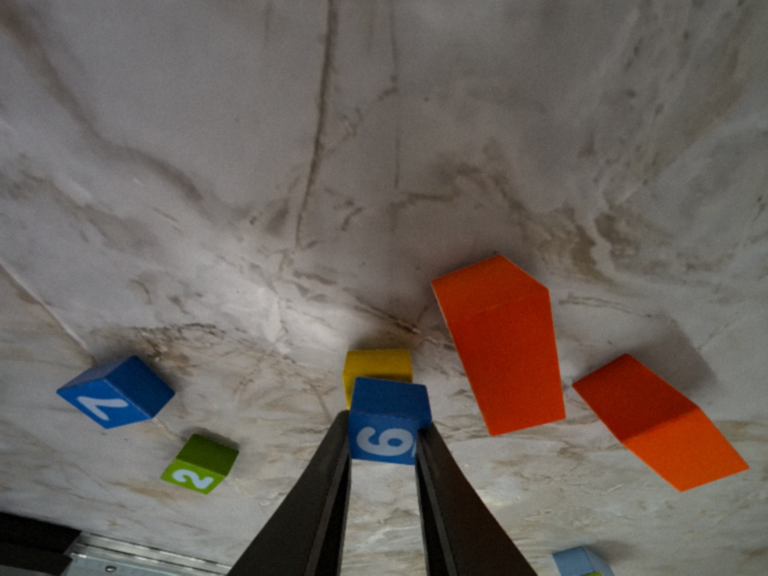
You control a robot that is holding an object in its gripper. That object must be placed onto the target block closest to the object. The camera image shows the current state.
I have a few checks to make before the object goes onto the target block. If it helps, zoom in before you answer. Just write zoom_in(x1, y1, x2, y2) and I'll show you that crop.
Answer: zoom_in(270, 290, 450, 470)
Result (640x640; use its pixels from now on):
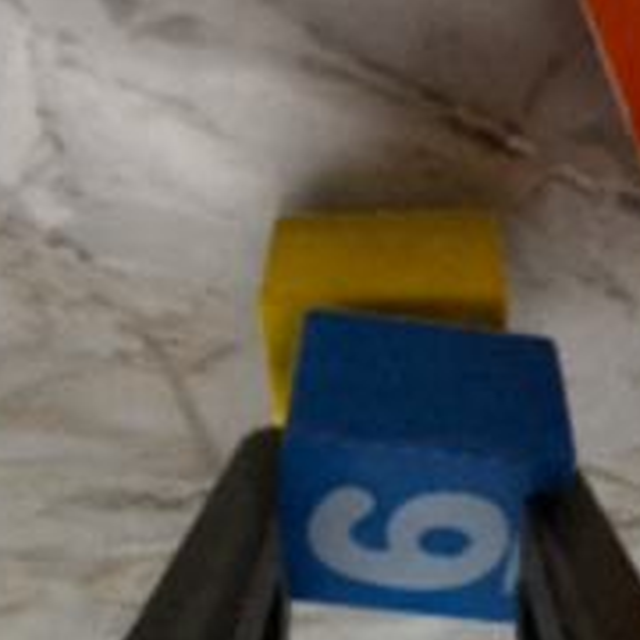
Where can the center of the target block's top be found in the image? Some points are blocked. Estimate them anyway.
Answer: x=386, y=387
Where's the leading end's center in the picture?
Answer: x=412, y=404
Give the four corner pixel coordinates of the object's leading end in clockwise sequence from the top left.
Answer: x=303, y=300, x=558, y=332, x=506, y=494, x=281, y=468
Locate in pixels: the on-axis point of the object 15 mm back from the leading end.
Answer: x=410, y=536
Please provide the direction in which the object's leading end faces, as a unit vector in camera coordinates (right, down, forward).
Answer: [0.02, -0.43, 0.90]
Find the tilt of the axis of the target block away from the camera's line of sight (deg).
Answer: 52°
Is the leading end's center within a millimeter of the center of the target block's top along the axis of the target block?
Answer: No
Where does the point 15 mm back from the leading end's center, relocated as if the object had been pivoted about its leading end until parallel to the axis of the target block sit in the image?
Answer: x=412, y=538
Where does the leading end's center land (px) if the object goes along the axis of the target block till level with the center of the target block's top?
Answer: x=412, y=378
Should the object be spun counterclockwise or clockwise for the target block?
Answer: Counterclockwise
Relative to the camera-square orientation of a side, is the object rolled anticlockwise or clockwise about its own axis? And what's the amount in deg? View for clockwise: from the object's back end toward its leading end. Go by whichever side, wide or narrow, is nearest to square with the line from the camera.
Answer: Clockwise, 8°
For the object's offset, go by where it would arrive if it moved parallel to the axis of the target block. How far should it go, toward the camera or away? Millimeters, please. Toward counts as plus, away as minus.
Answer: -1.6 mm
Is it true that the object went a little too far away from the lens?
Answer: No
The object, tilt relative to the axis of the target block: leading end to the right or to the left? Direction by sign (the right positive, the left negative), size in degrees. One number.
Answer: 1
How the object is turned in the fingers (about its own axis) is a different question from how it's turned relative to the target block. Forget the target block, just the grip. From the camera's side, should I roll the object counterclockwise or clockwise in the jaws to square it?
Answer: counterclockwise
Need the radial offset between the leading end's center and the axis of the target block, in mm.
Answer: 3.4 mm
